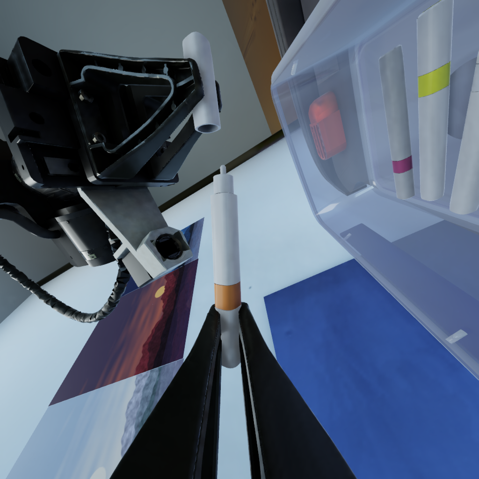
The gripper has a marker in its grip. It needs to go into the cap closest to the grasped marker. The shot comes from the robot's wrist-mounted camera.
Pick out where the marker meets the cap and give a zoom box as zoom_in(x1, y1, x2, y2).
zoom_in(140, 50, 330, 240)
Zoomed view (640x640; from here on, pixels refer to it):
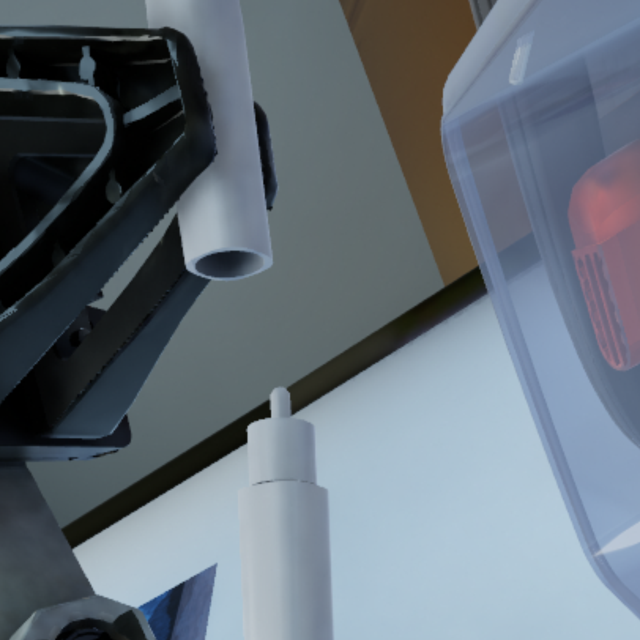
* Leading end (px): (279, 387)
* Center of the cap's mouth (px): (230, 264)
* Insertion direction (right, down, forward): [-0.11, -0.96, -0.25]
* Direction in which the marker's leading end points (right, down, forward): [-0.04, -1.00, -0.03]
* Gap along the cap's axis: 20.5 mm
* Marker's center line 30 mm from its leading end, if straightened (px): (304, 582)
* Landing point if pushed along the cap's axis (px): (260, 234)

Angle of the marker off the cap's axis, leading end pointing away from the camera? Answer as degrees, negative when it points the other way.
12

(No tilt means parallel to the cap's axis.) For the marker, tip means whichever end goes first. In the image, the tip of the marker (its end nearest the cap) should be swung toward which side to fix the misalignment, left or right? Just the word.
left

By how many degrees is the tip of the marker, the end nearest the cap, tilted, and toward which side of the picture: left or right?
5° to the right

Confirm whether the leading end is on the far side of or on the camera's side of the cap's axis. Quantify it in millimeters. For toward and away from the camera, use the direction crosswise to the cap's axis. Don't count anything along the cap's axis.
Camera's side, 10.3 mm

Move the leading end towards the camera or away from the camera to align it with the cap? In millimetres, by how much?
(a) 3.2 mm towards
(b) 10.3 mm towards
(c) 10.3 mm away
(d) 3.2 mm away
c
